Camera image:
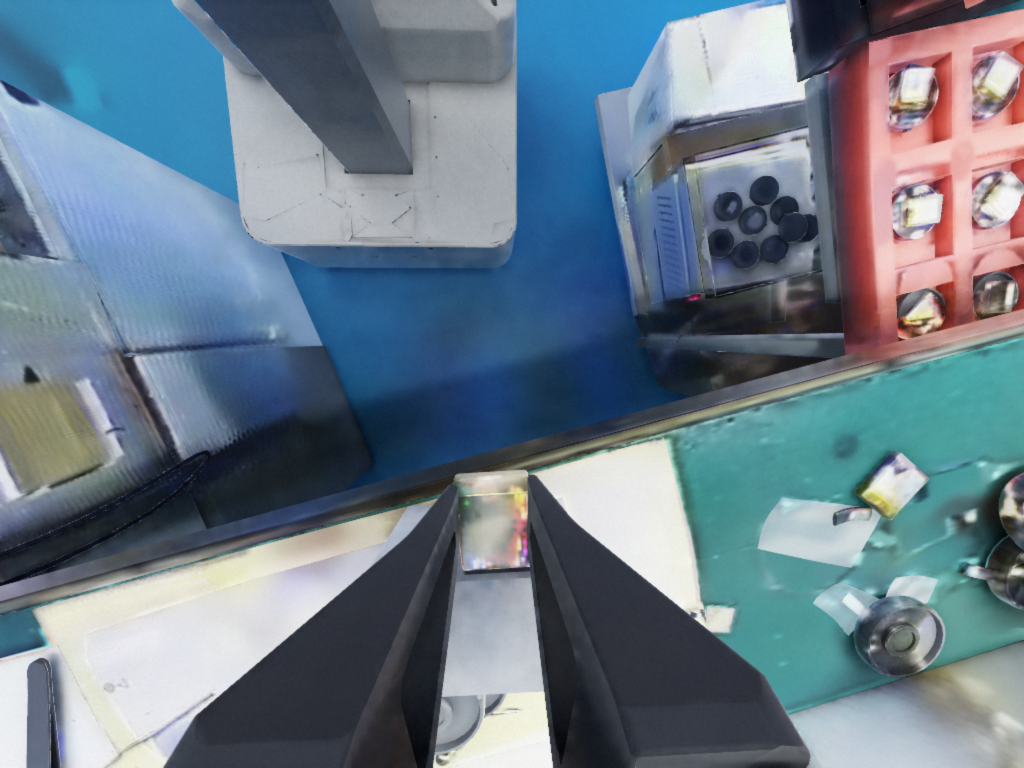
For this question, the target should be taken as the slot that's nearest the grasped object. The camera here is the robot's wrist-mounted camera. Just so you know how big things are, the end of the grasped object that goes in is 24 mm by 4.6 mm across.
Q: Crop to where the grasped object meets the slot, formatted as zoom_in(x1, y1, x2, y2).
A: zoom_in(360, 420, 560, 620)
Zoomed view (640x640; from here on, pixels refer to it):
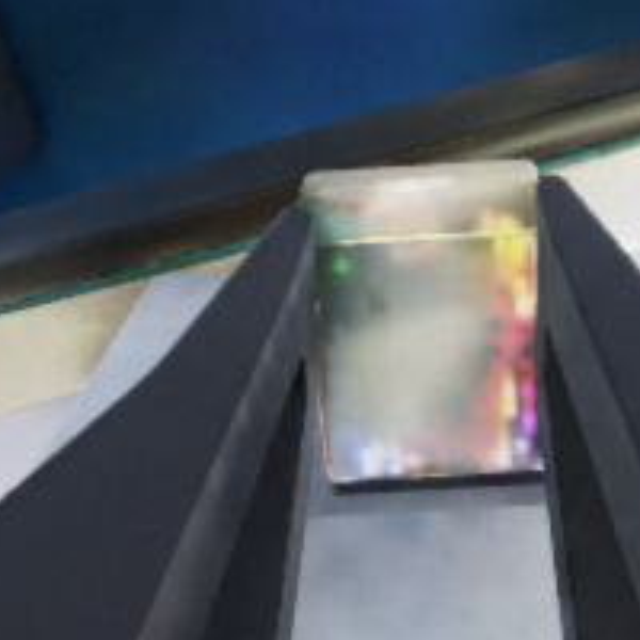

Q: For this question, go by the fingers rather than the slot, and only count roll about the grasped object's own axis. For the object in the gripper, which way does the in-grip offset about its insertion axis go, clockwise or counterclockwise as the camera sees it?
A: clockwise

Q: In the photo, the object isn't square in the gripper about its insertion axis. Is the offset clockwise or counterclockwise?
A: Clockwise

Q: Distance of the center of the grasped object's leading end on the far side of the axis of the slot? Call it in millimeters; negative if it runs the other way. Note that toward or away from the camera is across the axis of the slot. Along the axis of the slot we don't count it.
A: -2

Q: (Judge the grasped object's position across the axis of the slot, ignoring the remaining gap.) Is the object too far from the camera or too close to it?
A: Too close to the camera, by 2 mm.

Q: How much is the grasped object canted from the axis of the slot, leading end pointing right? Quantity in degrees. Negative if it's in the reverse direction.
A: 0

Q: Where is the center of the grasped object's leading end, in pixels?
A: (440, 465)

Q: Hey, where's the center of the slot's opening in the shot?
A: (441, 470)

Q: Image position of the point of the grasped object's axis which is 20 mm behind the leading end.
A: (427, 292)

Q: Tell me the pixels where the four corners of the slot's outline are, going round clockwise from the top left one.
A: (330, 457), (556, 445), (559, 482), (321, 496)

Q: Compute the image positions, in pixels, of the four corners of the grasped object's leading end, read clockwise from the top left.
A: (331, 456), (550, 443), (553, 473), (325, 487)

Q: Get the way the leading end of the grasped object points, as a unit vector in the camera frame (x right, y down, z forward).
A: [0.06, 0.99, 0.16]

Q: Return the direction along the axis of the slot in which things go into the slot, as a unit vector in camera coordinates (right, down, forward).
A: [0.06, 0.99, 0.14]

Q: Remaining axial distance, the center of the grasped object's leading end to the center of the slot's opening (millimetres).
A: 2 mm

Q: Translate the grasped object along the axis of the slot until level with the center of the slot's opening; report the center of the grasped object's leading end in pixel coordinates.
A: (441, 481)
